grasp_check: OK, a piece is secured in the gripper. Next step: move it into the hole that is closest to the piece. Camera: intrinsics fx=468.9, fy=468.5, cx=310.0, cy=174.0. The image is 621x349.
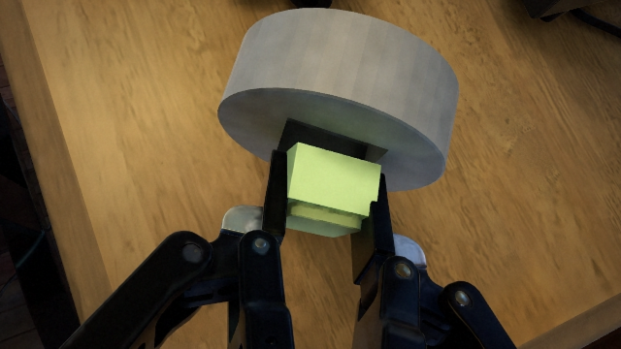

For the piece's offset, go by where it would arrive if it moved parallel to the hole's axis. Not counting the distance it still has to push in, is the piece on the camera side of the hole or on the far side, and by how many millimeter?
On the camera side, 2.4 mm.
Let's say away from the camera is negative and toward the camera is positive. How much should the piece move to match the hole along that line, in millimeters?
-2.4 mm
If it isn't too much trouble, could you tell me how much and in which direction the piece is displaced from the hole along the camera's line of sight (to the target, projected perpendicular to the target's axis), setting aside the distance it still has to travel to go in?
2.4 mm toward the camera
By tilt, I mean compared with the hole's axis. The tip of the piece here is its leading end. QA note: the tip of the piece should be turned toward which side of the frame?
Right
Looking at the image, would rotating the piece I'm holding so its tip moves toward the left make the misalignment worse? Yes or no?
Yes
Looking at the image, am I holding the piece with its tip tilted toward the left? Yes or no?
Yes
